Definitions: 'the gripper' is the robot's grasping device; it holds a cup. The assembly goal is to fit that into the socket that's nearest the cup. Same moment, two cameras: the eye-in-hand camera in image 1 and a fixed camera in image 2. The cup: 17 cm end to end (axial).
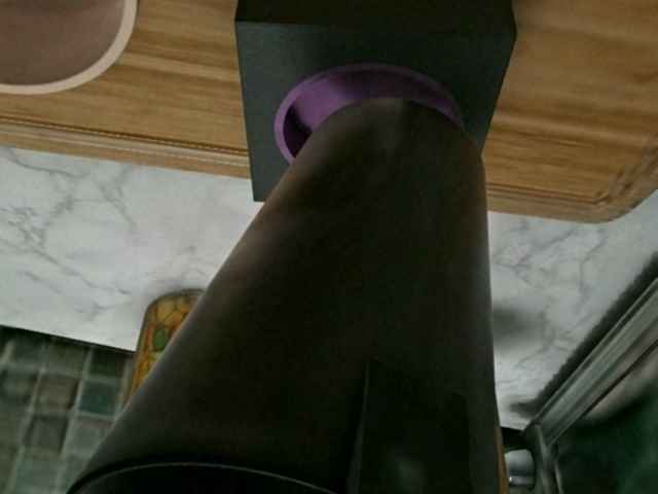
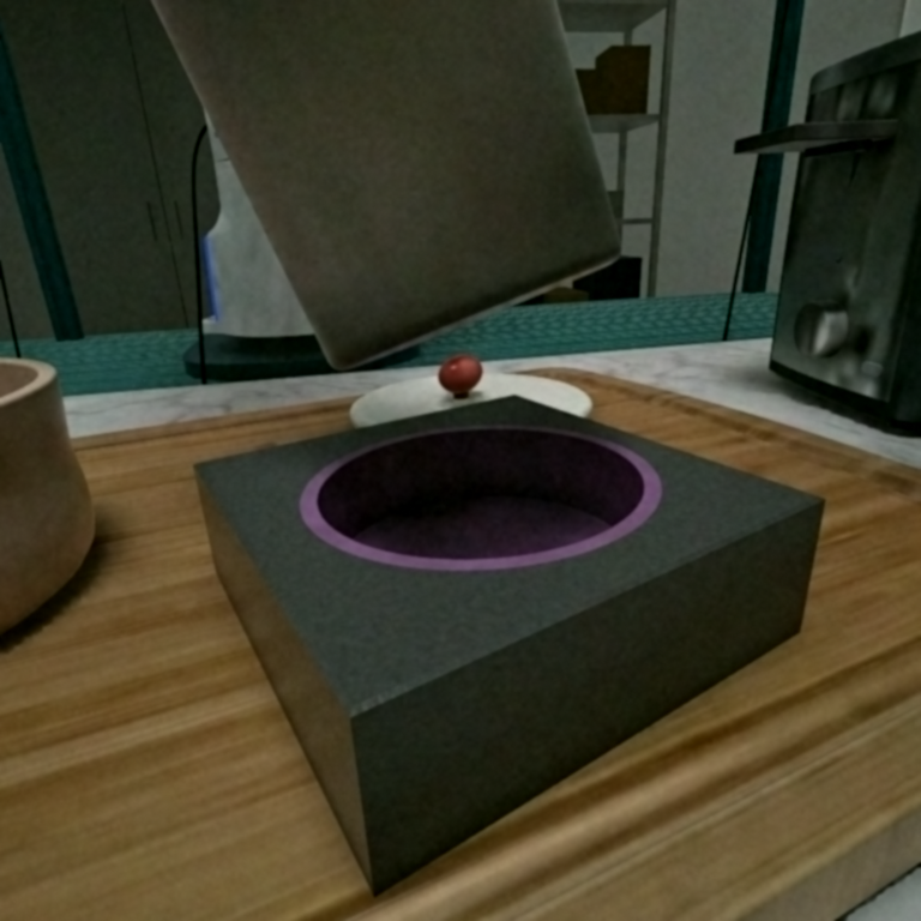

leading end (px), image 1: (392, 177)
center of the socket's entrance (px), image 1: (368, 134)
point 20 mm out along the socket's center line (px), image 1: (368, 168)
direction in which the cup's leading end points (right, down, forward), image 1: [0.22, -0.58, 0.79]
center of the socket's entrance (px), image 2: (480, 478)
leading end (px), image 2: (477, 317)
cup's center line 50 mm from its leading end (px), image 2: (396, 102)
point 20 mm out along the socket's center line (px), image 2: (477, 396)
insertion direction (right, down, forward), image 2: [0.04, 0.93, 0.36]
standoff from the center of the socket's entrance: 35.1 mm
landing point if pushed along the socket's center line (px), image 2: (481, 455)
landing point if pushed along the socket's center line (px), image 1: (391, 114)
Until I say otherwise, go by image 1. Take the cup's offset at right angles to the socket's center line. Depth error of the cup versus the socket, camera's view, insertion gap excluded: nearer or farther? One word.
nearer
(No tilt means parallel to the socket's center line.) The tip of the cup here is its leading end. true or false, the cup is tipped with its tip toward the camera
false
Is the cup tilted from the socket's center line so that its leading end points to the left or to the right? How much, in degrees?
right, 9.4 degrees
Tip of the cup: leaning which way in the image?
Right
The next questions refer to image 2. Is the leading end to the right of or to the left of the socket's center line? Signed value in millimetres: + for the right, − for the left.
0.4
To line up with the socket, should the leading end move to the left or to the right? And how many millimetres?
left, 0.4 mm
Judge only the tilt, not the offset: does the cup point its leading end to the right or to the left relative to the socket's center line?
right
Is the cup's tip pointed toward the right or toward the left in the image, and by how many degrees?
Toward the right, 19.3°
